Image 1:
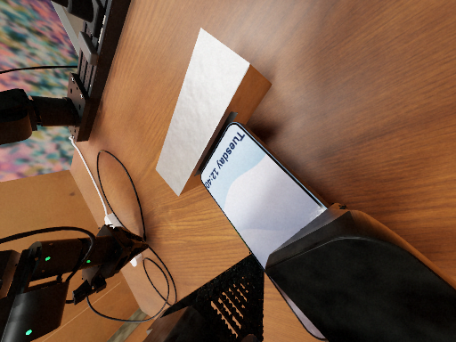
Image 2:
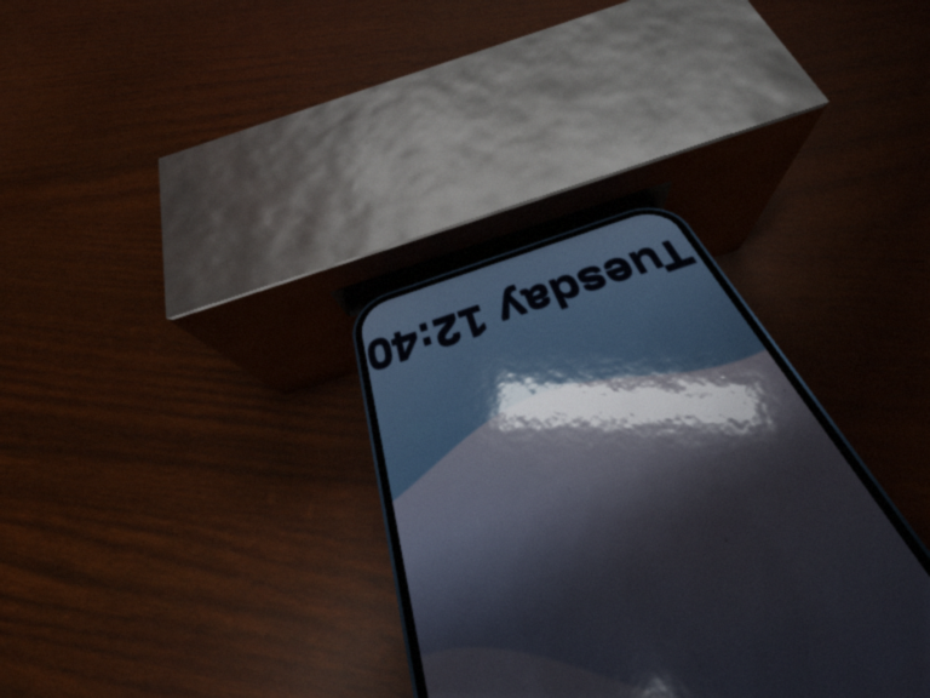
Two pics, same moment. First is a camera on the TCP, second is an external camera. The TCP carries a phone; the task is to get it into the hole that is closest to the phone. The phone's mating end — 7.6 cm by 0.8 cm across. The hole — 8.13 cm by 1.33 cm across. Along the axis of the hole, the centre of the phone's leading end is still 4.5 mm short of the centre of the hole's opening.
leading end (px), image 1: (215, 151)
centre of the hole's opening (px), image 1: (213, 148)
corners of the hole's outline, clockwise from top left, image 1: (230, 111), (238, 112), (201, 173), (193, 176)
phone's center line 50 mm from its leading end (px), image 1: (248, 190)
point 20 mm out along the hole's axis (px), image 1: (227, 162)
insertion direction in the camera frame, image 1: [-0.69, -0.69, 0.21]
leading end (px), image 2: (508, 262)
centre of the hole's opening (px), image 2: (501, 252)
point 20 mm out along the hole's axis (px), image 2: (528, 324)
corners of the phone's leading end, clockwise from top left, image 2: (365, 299), (649, 202), (646, 227), (377, 318)
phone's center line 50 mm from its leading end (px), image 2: (592, 461)
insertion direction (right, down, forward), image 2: [-0.27, -0.87, 0.40]
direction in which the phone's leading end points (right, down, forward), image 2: [-0.25, -0.79, 0.56]
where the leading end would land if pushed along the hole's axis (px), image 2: (502, 247)
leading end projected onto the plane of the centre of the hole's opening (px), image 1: (212, 148)
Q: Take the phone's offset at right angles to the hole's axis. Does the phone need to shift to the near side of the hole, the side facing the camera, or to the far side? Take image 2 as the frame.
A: far
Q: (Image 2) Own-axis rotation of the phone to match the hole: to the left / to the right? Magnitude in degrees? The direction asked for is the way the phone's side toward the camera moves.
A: right, 0.6 degrees
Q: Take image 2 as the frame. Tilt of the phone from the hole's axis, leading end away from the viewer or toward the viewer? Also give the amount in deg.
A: away, 9.8 degrees
